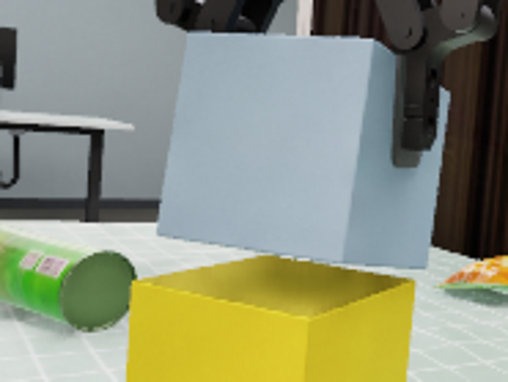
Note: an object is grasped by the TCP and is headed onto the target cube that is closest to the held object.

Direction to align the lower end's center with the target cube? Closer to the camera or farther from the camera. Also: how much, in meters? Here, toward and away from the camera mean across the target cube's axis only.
Unclear from this view: probably between 0.004 m closer and 0.014 m farther. A closer look or another angle would help.
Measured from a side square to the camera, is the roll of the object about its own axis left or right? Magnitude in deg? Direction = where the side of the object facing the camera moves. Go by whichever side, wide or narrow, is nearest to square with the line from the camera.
31° left
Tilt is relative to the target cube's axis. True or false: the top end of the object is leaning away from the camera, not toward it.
True
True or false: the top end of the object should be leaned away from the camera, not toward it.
False
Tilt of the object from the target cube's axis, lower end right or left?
left
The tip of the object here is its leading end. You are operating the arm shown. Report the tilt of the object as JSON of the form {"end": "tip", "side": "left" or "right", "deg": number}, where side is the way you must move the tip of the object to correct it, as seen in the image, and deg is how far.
{"end": "tip", "side": "right", "deg": 4}
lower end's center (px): (301, 256)
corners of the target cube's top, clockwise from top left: (130, 278), (267, 251), (418, 279), (311, 317)
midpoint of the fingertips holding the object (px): (315, 152)
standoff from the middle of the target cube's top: 0.009 m
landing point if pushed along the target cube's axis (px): (299, 280)
